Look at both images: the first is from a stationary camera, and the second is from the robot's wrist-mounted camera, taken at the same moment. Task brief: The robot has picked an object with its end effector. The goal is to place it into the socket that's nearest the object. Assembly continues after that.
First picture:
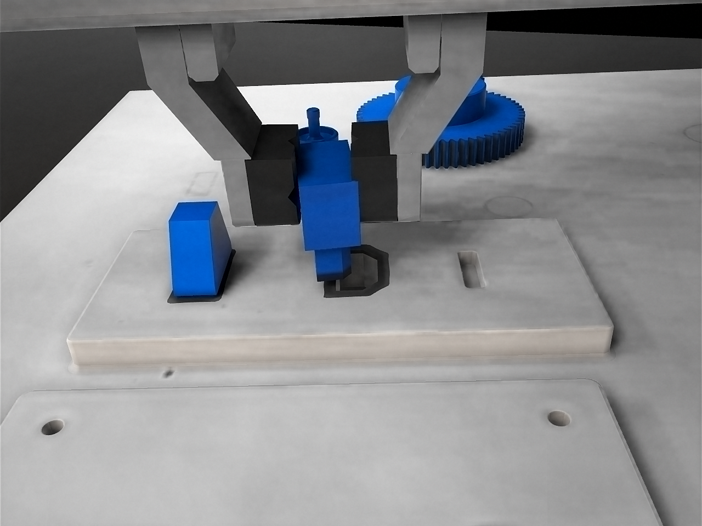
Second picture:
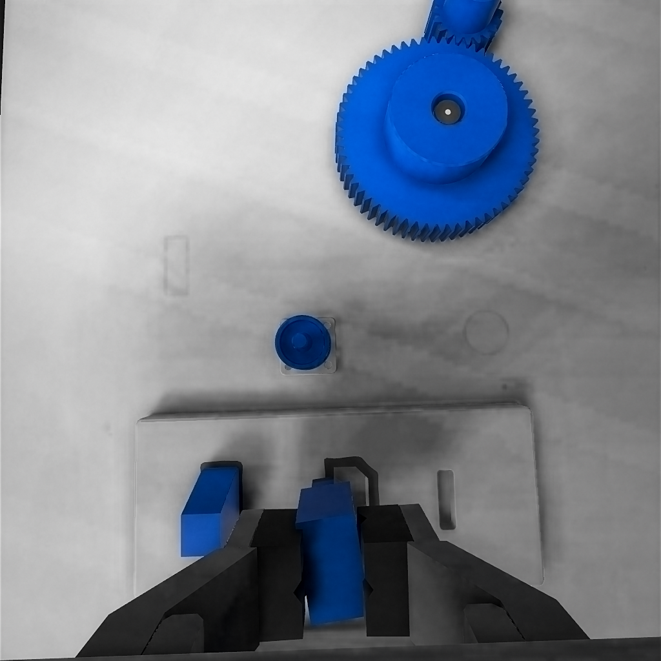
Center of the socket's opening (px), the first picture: (357, 269)
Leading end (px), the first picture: (331, 260)
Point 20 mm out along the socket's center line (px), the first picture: (353, 194)
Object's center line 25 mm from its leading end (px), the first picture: (324, 165)
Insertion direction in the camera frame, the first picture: [0.04, 0.86, 0.52]
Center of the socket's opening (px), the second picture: (351, 500)
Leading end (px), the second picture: (331, 506)
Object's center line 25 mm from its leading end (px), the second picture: (332, 566)
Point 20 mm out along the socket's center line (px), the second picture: (357, 535)
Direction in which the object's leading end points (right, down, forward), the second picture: [-0.01, 0.01, 1.00]
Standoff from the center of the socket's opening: 3.1 mm
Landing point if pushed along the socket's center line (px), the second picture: (331, 502)
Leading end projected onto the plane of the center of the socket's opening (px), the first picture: (332, 271)
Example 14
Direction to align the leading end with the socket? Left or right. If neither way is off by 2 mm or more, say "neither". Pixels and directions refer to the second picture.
Right
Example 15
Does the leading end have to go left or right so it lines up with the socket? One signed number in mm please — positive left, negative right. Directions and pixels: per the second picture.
-5.9
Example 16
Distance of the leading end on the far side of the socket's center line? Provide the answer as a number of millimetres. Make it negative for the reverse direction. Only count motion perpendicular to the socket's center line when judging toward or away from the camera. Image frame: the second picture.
0.0
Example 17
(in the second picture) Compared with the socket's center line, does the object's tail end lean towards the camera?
No
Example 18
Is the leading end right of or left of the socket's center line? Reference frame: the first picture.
Left
